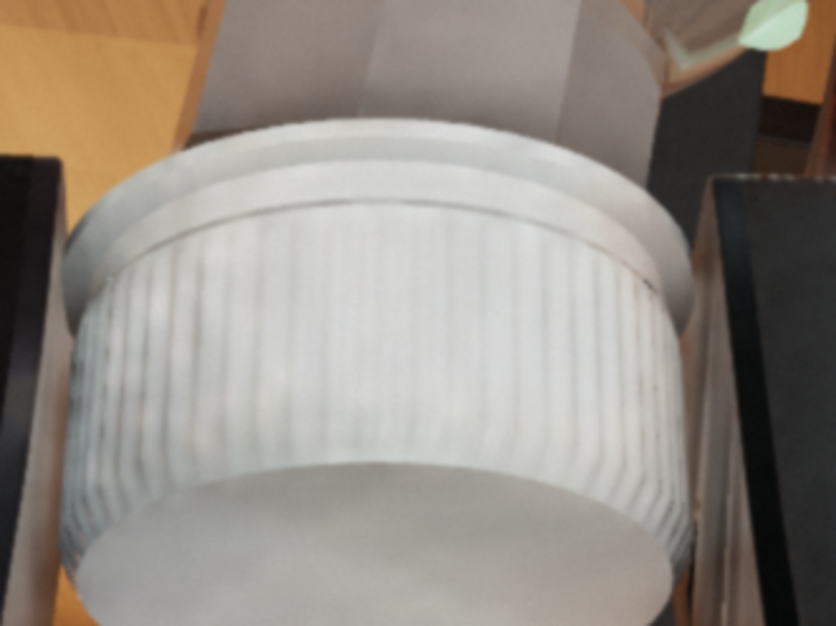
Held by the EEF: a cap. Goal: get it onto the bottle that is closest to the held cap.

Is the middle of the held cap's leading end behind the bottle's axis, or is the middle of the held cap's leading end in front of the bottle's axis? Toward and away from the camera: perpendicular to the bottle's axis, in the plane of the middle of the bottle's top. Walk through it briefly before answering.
Leading end at (377, 284), bottle at (390, 232)
Gap along the axis ≈ 4.1 mm
Pushed straight on, it lands at (393, 209)
Its miss has a component of 23.7 px toward the viewer
Scale that way ≈ 8.2 px/mm
Offset = 23.7 / 8.2 = 2.9 mm
Final answer: in front

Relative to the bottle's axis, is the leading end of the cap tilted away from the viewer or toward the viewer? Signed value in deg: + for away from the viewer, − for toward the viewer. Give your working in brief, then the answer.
If it were straight, the cap would be seen about 67° from end-on
It's seen about 61° from end-on
Its rear end leans 67 - 61 = 6° toward the viewer, so its leading end points away from the viewer
Final answer: 6

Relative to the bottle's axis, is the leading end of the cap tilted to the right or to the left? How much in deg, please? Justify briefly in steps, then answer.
Leading end at (377, 284)
10 mm back along its center line: (376, 475)
If it were straight, that would be at (335, 480)
The difference has a component of 38.7 px to the right
At about 21.58 px/mm, that's 38.7 / 21.58 = 1.8 mm
Its rear end leans asin(1.8 / 10) = 10° that way, so its leading end points to the left
Final answer: 10° left
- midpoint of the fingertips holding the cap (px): (377, 280)
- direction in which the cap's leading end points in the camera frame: [-0.02, -0.80, 0.59]
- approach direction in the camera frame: [0.18, -0.85, 0.50]
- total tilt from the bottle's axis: 12°
